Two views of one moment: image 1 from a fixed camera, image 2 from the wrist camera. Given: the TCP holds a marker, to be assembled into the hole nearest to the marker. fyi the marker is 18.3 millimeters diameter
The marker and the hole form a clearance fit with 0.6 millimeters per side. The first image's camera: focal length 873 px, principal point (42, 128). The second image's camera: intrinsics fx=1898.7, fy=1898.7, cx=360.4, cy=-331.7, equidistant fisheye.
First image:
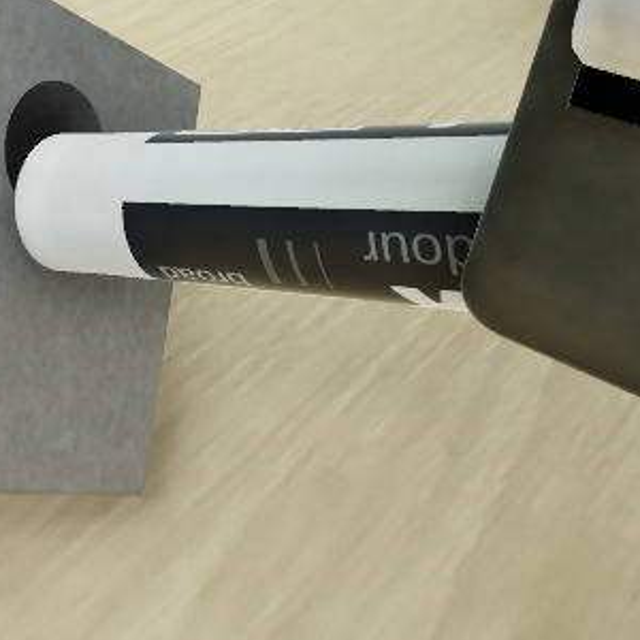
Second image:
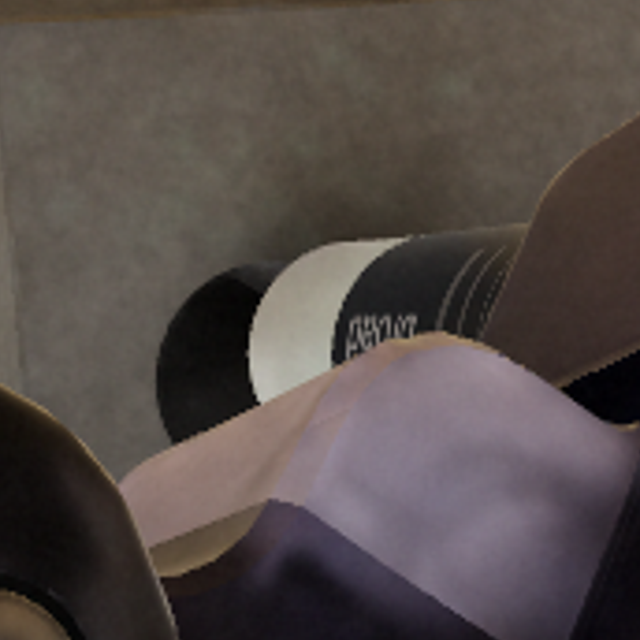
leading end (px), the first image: (62, 202)
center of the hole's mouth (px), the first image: (57, 151)
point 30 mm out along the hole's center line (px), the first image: (250, 145)
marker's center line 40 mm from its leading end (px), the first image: (345, 211)
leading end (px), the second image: (355, 353)
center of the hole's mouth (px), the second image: (274, 381)
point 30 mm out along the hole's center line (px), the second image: (424, 391)
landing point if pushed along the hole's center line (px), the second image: (350, 353)
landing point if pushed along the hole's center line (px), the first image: (56, 201)

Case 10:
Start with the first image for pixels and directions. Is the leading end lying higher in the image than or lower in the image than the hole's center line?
lower

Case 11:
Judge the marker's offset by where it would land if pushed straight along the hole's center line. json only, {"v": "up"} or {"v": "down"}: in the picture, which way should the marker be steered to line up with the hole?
{"v": "up"}

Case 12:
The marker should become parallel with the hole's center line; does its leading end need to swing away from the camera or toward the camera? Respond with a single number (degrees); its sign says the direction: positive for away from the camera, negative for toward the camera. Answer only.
0

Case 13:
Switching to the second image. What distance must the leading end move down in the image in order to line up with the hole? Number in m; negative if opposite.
0.003

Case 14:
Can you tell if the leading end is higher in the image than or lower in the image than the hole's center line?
higher
